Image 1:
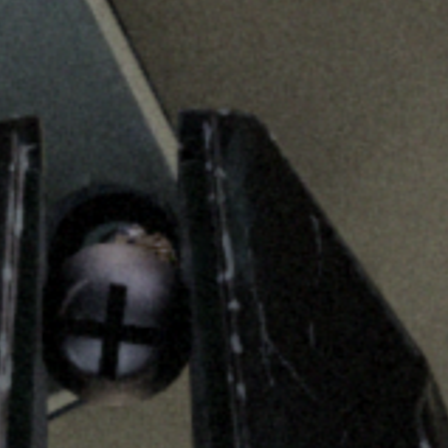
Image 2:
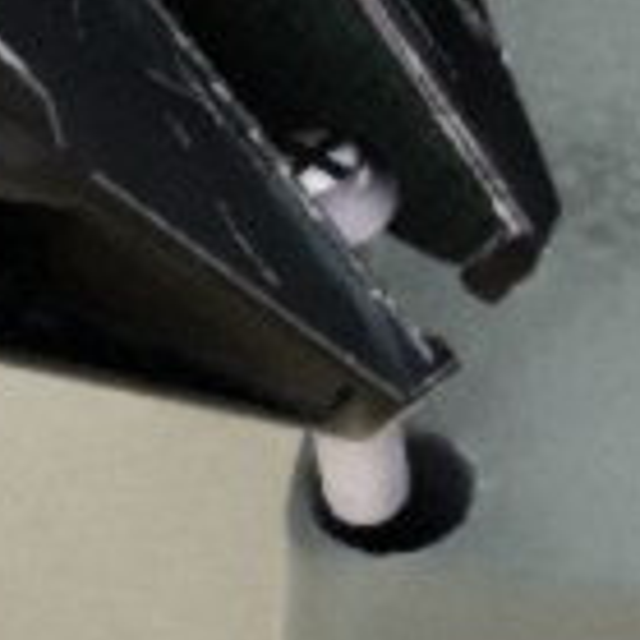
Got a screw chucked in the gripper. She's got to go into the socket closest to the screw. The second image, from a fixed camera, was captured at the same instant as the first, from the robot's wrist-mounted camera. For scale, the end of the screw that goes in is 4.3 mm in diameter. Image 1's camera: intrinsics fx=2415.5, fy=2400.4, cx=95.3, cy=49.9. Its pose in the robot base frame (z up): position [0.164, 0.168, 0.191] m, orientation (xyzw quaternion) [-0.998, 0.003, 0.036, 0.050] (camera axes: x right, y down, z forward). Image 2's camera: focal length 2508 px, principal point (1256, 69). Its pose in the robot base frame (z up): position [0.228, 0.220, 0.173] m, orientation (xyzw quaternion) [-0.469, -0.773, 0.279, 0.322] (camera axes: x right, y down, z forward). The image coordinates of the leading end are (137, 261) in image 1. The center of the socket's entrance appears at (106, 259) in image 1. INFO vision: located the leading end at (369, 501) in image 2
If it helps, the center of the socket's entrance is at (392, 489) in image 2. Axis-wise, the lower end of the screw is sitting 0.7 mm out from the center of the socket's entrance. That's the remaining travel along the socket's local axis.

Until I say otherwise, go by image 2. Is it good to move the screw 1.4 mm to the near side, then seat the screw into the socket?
No. That move goes the wrong way. Tilt the screw's tail end 6.9° right and 4.2° to the near side, pivoting on its leading end. Shift the screw 1.4 mm to the far side. Then guide it straight in.
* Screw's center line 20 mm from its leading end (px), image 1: (117, 317)
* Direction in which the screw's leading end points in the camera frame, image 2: [-0.10, 0.78, 0.62]
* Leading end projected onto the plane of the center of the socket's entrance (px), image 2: (369, 510)
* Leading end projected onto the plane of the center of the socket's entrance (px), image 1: (138, 262)
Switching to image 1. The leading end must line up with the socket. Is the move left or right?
Left
